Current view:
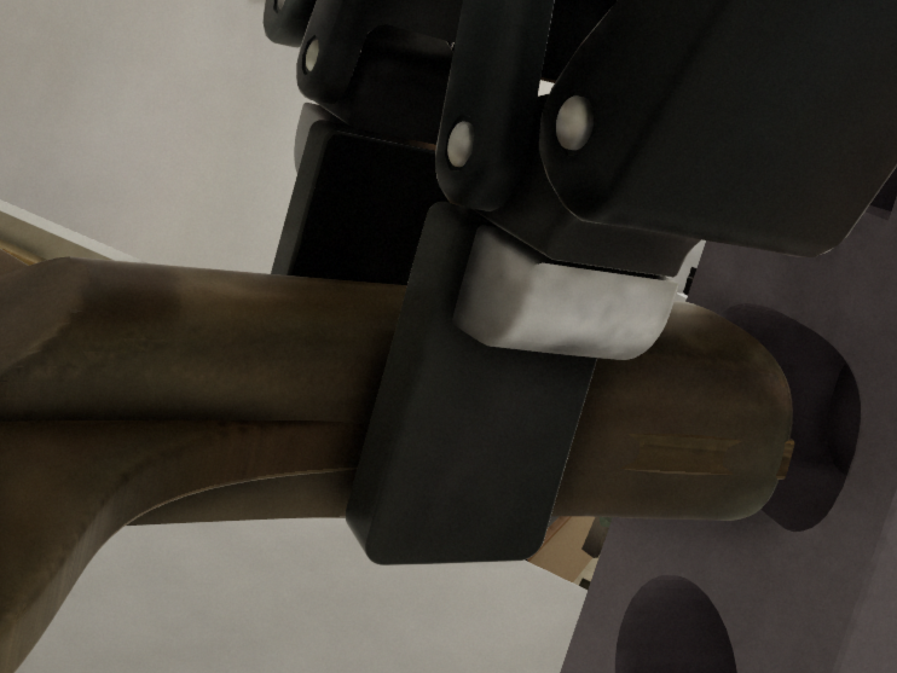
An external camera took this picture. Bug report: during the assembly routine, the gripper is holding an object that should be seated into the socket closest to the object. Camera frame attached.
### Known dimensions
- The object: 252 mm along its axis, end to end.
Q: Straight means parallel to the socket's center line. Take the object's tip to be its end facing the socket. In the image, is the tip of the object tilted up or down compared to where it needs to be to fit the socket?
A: up
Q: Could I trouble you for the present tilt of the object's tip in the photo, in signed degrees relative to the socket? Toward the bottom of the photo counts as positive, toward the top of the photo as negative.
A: -5°
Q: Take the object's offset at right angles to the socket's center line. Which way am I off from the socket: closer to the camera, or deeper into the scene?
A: Deeper into the scene.
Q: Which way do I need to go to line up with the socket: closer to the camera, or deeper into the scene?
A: Closer to the camera.
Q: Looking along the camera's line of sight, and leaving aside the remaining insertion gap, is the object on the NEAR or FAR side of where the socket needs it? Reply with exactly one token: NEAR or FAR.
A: FAR
